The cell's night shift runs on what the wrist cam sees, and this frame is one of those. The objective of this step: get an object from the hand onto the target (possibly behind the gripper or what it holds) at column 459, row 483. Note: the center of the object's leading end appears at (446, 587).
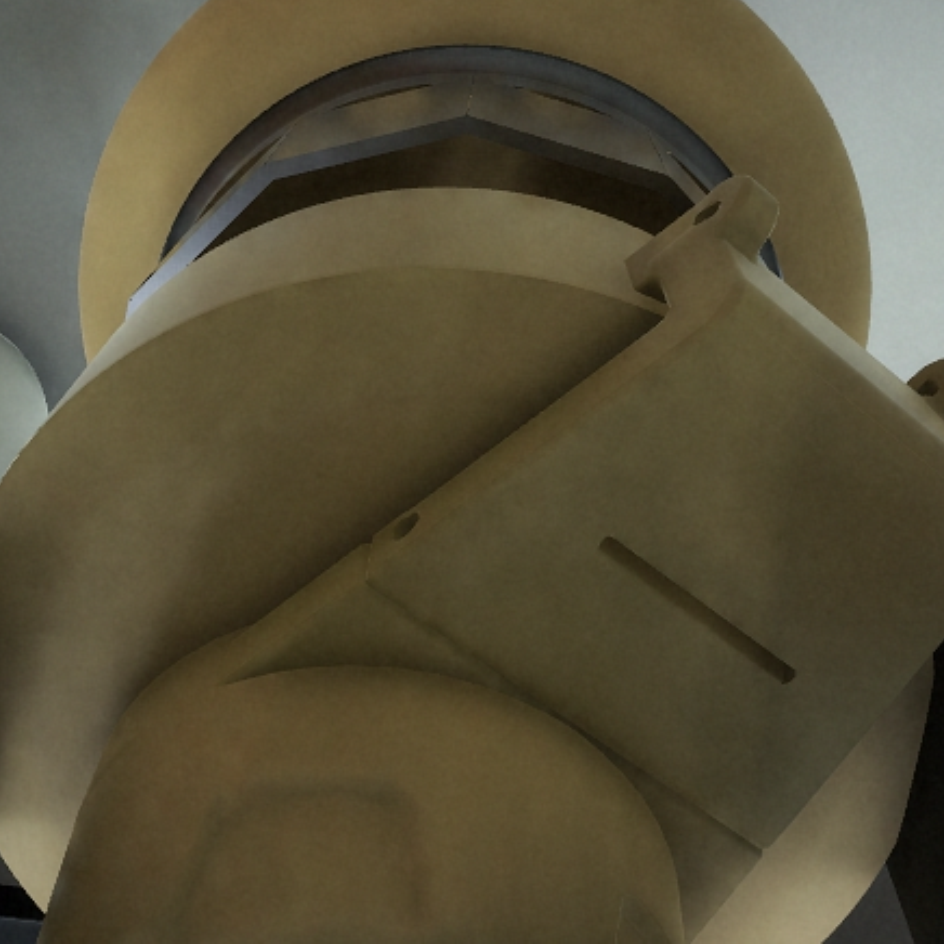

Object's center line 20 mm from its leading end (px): (434, 739)
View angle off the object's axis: 32.0°
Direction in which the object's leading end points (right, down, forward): [0.04, -0.39, 0.92]
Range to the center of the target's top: 11.0 cm

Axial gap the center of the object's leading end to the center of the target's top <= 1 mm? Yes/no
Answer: No
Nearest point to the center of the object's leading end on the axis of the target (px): (456, 514)
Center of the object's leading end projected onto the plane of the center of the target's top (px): (449, 554)

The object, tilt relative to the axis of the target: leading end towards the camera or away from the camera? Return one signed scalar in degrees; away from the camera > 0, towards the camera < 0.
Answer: -0.1

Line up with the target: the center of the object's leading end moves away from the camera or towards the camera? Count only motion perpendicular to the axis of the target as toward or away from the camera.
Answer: Towards

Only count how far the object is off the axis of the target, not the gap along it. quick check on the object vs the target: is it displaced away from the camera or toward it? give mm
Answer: away from the camera, 7.1 mm
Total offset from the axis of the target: 7.1 mm
